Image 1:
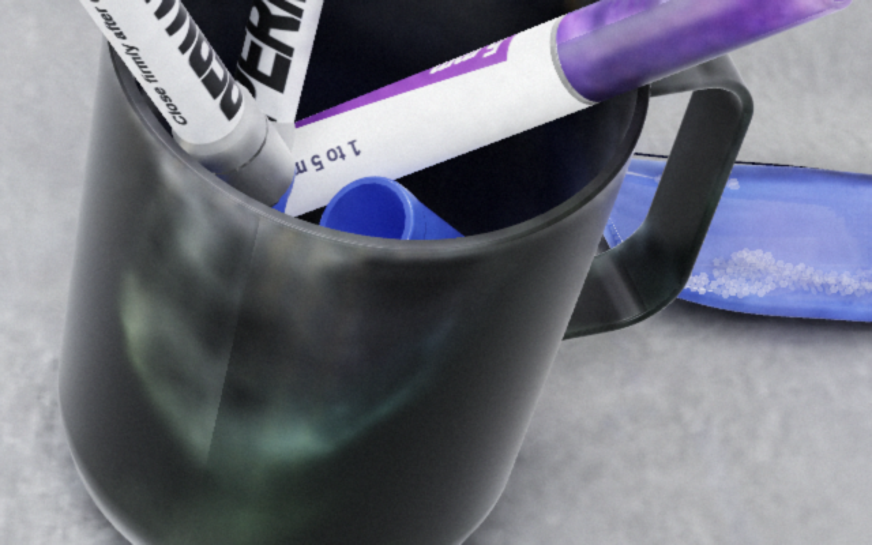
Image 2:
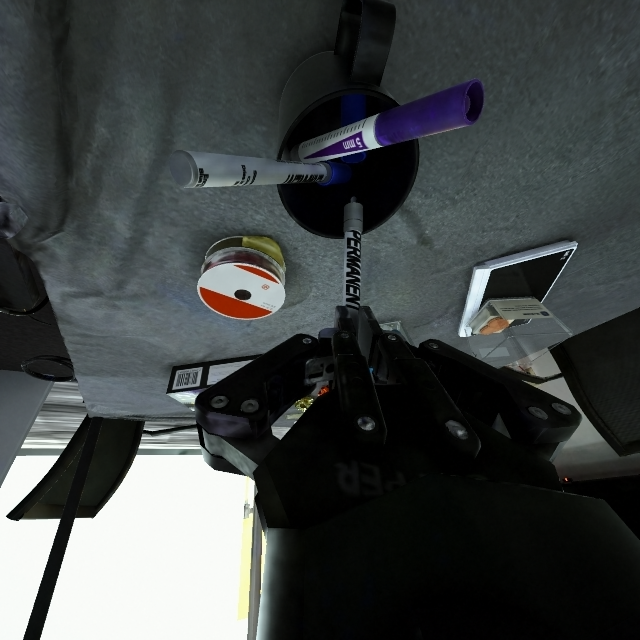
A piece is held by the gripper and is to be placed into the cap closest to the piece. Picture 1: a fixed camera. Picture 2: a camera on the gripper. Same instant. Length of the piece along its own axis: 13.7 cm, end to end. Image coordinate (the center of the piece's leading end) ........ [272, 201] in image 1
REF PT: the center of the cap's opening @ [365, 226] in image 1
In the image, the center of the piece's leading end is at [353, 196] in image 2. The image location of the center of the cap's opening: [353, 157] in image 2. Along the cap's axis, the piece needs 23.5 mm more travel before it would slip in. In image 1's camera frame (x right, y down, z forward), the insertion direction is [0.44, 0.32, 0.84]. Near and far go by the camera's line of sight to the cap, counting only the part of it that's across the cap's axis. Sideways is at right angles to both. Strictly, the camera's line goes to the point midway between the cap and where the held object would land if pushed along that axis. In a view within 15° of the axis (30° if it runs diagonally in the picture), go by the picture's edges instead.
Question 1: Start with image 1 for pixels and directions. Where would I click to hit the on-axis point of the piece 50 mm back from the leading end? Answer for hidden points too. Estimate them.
[146, 22]

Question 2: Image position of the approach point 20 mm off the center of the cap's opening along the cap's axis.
[304, 182]

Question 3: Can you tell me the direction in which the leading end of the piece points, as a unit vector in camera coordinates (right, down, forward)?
[0.31, 0.48, 0.82]

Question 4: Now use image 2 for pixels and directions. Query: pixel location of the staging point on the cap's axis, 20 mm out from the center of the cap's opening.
[353, 188]

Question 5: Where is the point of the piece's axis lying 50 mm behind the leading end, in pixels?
[352, 267]

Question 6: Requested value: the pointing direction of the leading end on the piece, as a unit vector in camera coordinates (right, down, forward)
[0.03, -0.99, 0.11]

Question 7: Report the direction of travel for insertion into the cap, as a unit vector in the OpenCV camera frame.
[-0.01, -1.00, -0.09]

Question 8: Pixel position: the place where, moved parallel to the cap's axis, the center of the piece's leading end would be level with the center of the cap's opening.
[353, 161]

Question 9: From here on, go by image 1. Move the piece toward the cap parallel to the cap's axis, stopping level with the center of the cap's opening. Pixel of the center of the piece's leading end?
[345, 252]

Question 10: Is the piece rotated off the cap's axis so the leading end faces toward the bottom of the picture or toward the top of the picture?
down

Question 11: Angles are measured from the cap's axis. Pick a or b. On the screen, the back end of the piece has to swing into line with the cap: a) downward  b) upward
a

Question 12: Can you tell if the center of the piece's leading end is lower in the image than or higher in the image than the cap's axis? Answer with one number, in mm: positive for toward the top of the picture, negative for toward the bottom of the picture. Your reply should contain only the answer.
-5.1

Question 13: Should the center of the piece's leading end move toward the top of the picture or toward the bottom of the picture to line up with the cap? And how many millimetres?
up, 5.1 mm

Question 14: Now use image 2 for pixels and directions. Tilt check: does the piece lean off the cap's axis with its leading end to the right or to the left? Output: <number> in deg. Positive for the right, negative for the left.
1
